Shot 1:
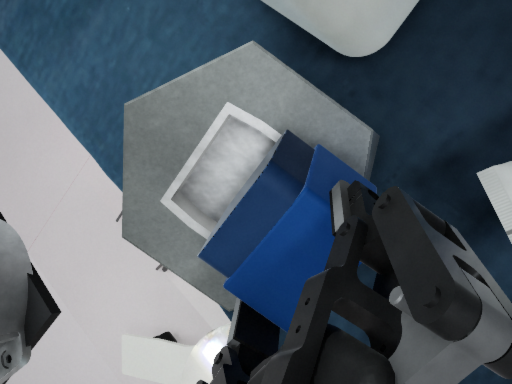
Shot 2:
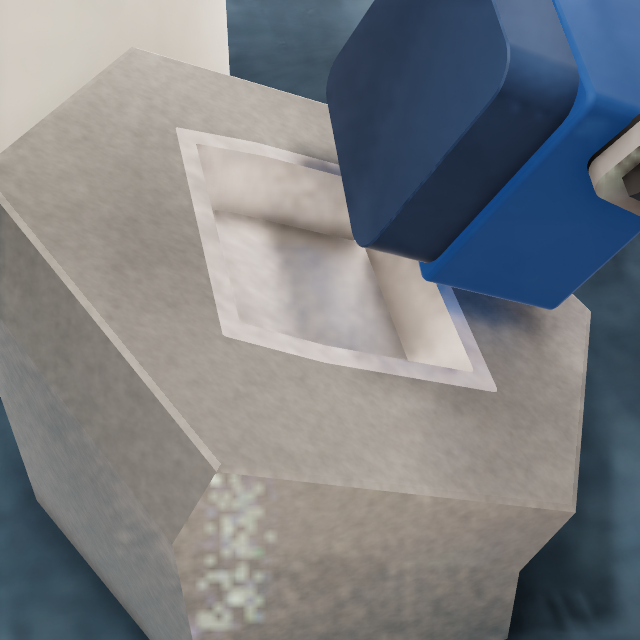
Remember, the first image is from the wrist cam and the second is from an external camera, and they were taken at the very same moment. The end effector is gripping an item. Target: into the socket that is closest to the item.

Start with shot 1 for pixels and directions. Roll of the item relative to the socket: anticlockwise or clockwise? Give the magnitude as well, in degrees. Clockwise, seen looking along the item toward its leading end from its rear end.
0 degrees
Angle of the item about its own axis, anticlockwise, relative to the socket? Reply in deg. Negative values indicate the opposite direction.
0
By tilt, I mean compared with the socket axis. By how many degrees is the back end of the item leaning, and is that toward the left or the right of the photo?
3°, toward the left.
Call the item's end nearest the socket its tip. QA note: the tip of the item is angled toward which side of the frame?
Right
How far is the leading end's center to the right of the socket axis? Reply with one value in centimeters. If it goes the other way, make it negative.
3.32
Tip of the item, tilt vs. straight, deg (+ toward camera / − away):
10°
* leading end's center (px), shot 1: [297, 197]
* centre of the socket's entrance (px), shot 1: [239, 187]
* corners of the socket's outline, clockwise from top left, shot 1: [231, 110], [315, 171], [247, 258], [168, 202]
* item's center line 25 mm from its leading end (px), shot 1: [291, 217]
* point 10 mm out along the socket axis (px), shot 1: [237, 191]
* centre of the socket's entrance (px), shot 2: [329, 250]
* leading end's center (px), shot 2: [432, 191]
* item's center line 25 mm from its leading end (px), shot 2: [489, 124]
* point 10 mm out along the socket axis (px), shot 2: [348, 218]
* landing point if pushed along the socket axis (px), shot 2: [410, 227]
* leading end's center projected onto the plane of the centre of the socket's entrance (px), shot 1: [298, 192]
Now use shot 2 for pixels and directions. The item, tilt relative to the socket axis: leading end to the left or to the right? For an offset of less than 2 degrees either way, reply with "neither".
left
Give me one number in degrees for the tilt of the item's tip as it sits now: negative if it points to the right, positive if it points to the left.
+6°
